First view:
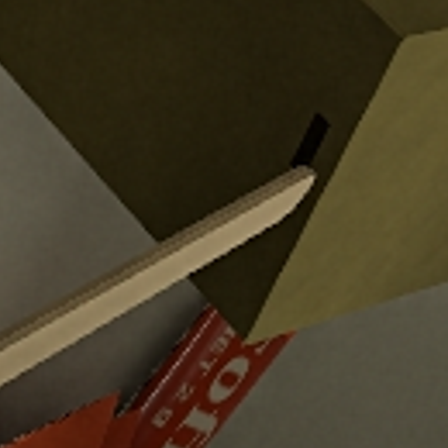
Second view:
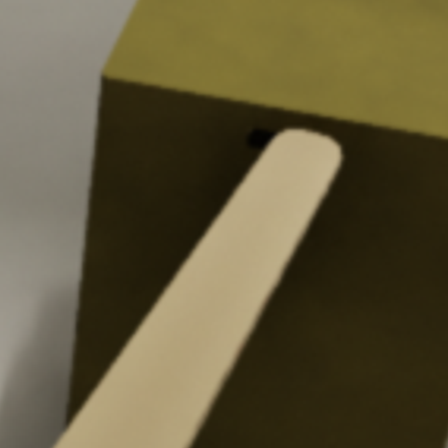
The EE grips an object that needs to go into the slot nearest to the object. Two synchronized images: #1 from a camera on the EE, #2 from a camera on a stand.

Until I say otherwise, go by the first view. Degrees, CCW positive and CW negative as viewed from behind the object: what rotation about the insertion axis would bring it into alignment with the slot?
4°

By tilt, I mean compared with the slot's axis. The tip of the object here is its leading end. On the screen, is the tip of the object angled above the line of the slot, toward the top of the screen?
Yes

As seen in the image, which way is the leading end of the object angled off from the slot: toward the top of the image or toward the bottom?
top

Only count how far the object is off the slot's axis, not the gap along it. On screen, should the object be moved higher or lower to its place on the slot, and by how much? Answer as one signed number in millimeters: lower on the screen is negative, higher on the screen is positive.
+3.6 mm

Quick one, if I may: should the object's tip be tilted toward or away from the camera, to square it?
Toward

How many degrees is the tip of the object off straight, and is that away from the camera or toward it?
16°, away from the camera

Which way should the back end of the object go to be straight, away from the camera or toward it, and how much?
Away from the camera, 16 degrees.
